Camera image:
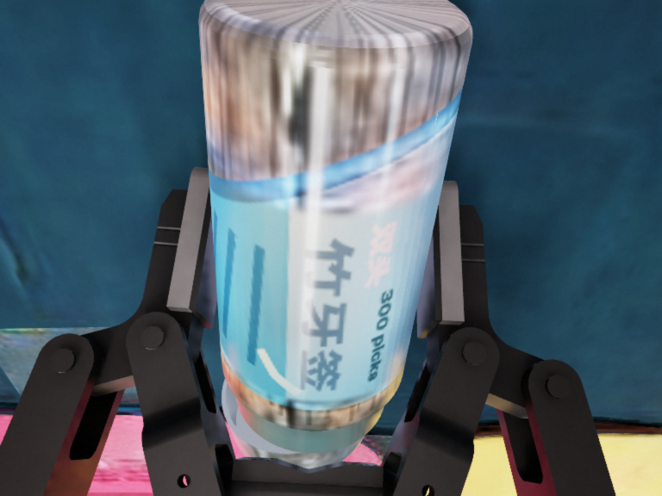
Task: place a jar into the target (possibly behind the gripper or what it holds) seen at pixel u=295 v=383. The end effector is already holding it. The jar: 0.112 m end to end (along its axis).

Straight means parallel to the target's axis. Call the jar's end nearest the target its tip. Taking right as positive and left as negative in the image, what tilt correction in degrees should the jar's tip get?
10.3°
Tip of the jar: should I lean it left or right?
Right.
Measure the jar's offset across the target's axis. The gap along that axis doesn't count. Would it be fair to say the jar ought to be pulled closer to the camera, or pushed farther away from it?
pushed
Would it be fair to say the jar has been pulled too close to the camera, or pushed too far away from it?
pulled
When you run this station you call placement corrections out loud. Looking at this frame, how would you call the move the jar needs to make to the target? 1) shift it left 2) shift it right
1
